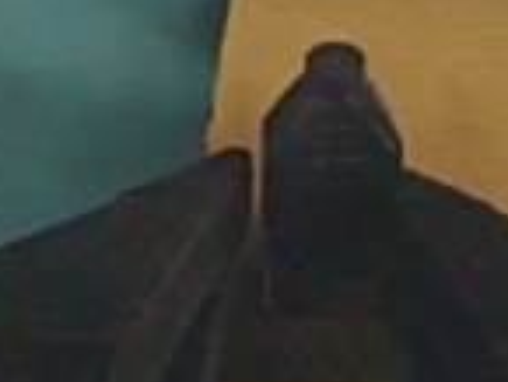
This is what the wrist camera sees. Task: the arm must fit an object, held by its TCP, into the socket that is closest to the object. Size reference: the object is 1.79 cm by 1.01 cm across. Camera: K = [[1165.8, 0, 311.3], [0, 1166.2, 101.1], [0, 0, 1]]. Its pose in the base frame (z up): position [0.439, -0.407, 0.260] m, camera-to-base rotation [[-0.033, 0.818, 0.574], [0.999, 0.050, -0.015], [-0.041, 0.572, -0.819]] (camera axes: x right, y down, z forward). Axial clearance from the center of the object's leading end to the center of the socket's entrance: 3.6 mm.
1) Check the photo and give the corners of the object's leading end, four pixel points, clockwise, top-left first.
(260, 241), (379, 230), (393, 279), (269, 291)

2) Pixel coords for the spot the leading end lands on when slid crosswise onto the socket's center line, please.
(348, 262)

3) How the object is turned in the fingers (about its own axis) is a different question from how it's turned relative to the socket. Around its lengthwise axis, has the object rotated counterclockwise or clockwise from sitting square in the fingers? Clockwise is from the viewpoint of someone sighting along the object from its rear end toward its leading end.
counterclockwise

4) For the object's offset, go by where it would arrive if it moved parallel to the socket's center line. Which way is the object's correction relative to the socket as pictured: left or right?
Right

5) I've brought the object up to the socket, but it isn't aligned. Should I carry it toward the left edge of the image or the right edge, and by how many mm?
The right edge, 3.2 mm

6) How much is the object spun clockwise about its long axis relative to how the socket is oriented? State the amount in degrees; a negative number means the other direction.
-10

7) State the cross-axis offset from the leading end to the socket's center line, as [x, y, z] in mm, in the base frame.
[0.0, 3.2, 0.3]

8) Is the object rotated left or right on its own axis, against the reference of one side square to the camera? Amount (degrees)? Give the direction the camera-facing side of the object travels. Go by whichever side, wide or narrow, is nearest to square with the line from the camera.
right, 11°

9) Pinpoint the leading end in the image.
(326, 260)

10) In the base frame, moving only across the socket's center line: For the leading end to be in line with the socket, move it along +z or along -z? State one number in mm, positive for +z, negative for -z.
0.3

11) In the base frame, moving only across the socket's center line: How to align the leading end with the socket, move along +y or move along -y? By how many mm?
+y, 3.2 mm

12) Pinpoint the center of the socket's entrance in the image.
(347, 280)

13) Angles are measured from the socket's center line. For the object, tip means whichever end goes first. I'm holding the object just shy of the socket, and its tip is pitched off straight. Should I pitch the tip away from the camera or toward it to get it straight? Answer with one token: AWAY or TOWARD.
TOWARD

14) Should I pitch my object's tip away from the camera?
No.

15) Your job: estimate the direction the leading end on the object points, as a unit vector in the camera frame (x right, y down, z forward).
[-0.03, 0.80, 0.60]

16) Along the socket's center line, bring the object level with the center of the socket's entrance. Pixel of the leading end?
(325, 278)

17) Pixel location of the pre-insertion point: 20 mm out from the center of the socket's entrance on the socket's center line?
(354, 172)

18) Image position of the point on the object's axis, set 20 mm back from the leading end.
(331, 152)
